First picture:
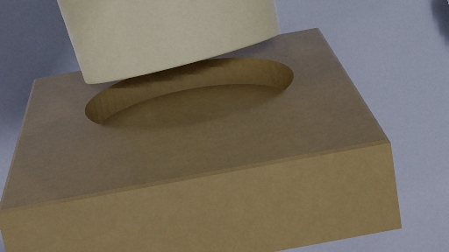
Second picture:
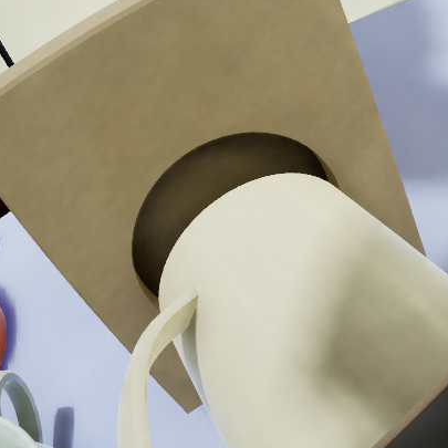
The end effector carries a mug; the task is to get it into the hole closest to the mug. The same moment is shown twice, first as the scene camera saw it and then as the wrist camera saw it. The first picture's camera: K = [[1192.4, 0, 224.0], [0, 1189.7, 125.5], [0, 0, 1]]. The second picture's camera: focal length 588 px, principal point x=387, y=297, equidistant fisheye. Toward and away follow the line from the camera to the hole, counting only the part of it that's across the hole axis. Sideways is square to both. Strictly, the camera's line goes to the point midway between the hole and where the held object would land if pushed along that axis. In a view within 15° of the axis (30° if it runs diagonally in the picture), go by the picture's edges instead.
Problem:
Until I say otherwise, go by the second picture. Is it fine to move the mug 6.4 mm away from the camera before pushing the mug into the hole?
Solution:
Not yet. That move goes the wrong way. Tilt the mug's back end 4.0° left and 11.5° toward the camera, pivoting on its leading end. Shift the mug 6.4 mm toward the camera. Then slide it straight in.
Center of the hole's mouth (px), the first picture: x=189, y=90
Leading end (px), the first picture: x=183, y=57
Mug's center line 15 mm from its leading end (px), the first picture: x=171, y=14
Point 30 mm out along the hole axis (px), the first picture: x=173, y=4
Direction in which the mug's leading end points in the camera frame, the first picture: [0.25, 0.96, 0.13]
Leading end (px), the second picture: x=261, y=270
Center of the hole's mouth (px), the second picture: x=243, y=240
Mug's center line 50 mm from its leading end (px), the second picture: x=353, y=382
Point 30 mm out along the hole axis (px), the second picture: x=276, y=290
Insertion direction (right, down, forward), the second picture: [-0.49, -0.53, 0.69]
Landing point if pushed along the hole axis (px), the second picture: x=251, y=254
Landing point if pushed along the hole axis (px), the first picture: x=188, y=85

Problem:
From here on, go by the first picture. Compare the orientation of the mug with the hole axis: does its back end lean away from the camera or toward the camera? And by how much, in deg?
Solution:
Away, 11.4°

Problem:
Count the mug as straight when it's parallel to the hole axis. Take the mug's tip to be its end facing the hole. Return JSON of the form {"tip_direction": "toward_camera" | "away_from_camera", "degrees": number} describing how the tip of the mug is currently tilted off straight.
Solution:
{"tip_direction": "toward_camera", "degrees": 11.4}
